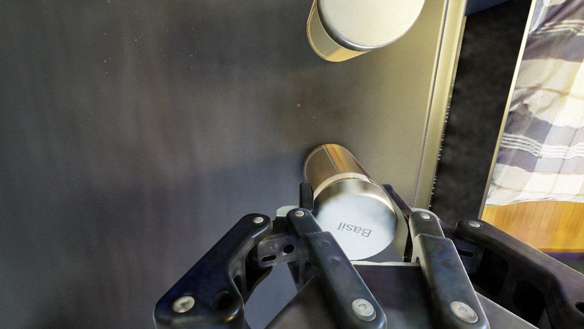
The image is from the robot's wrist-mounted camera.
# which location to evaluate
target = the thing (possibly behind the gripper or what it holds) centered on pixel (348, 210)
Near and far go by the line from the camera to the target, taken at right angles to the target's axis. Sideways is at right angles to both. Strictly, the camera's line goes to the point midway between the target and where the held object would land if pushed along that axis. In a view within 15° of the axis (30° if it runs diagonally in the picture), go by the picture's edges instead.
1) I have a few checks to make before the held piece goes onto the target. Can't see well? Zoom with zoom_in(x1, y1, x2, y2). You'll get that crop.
zoom_in(290, 130, 440, 280)
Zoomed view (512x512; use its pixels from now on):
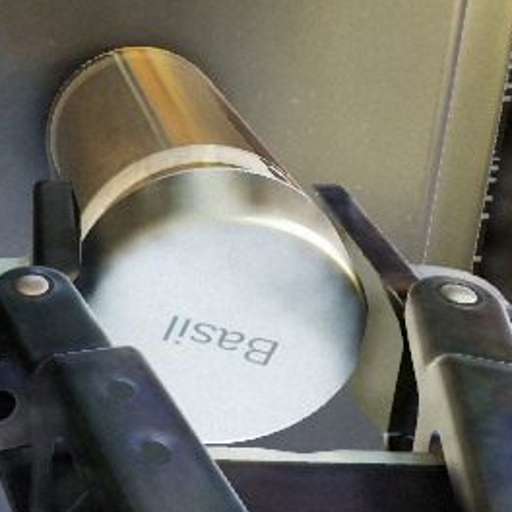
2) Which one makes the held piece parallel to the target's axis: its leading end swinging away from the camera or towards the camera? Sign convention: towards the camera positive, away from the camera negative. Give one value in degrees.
-8
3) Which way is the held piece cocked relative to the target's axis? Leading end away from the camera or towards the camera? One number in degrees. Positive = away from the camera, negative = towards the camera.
-8
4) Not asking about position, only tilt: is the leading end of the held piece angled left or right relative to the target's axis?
Right
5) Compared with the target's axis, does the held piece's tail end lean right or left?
Left
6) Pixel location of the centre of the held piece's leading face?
[205, 283]
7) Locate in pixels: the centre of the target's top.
[198, 273]
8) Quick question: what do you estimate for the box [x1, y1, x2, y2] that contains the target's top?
[70, 151, 325, 384]
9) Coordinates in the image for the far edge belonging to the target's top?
[244, 373]
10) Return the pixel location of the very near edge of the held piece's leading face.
[154, 177]
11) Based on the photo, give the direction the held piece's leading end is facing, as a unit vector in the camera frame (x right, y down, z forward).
[0.03, -0.46, 0.89]
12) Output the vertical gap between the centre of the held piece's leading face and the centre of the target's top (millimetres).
4 mm
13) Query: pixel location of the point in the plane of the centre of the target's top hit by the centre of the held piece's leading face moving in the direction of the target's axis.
[199, 271]
